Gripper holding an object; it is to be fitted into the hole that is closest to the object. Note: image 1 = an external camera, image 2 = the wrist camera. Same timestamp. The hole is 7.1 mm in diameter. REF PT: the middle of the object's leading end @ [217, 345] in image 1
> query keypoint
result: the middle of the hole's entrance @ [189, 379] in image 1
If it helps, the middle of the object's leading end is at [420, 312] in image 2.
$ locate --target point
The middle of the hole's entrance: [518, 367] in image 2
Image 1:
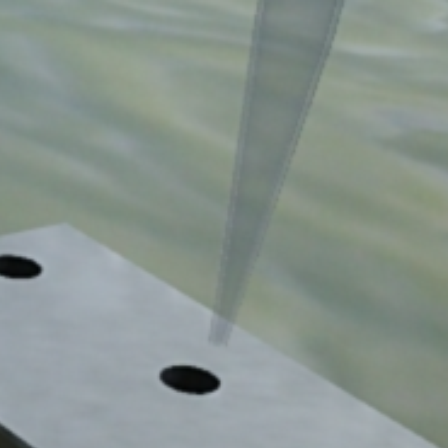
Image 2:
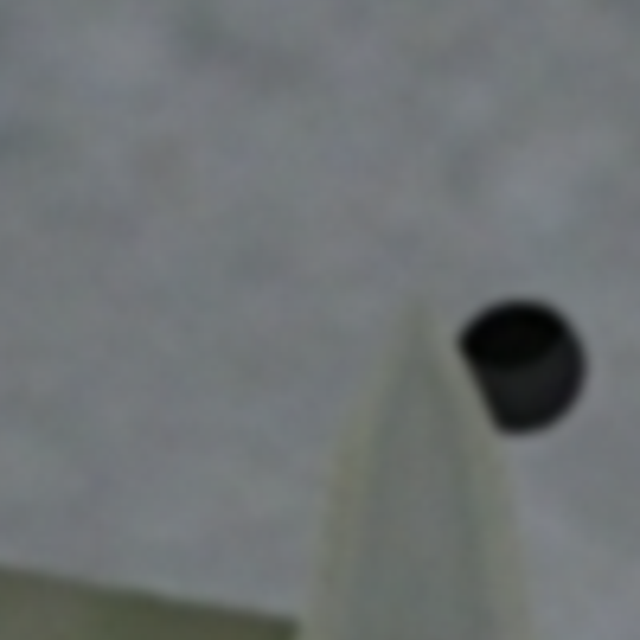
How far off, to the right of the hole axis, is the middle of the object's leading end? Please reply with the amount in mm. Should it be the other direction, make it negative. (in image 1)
2
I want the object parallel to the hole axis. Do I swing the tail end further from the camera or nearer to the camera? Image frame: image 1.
nearer
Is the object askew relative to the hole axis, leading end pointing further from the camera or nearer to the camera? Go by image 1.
nearer
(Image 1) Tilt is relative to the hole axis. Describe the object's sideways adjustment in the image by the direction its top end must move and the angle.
Left, 4°
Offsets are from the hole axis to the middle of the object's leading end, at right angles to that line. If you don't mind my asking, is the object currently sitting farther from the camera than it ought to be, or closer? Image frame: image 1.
closer
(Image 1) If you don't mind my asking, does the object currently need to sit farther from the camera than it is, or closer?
farther
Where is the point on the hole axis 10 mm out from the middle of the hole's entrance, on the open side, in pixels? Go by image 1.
[203, 301]
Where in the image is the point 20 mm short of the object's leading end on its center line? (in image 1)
[258, 174]
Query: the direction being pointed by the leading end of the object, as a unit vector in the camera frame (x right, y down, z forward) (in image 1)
[-0.22, 0.87, 0.43]
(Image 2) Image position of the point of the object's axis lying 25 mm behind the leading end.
[419, 427]
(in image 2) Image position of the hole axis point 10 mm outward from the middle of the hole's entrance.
[524, 394]
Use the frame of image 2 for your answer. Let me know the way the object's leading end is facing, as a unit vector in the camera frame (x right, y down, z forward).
[0.02, -0.21, 0.98]
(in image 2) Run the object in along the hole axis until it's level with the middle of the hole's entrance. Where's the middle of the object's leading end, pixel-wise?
[418, 293]
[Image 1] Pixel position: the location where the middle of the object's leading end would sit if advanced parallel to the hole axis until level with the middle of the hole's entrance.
[206, 407]
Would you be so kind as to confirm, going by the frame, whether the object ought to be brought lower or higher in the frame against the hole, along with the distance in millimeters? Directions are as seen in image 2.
Lower, 4 mm
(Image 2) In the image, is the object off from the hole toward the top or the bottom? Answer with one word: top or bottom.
top
